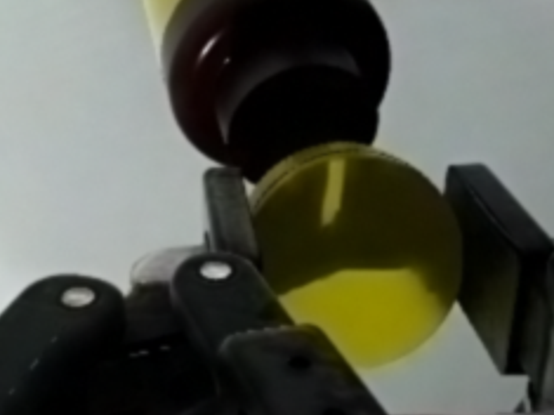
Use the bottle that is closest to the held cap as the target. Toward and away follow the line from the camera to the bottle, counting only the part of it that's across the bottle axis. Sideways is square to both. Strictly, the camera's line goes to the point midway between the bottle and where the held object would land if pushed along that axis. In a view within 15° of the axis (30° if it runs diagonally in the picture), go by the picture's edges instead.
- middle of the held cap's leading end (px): [339, 246]
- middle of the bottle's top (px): [303, 132]
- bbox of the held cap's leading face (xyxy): [233, 141, 443, 347]
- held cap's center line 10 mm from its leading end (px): [349, 259]
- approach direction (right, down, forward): [-0.14, -0.61, 0.78]
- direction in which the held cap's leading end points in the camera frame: [-0.02, -0.19, 0.98]
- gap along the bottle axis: 2.69 cm
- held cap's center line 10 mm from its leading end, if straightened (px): [354, 282]
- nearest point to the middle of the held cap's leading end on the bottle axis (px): [338, 213]
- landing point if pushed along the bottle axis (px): [304, 164]

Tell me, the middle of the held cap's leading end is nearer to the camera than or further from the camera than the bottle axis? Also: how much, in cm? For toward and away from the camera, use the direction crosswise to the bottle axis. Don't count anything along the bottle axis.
further, 0.79 cm

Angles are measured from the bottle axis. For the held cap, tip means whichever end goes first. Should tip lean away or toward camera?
toward
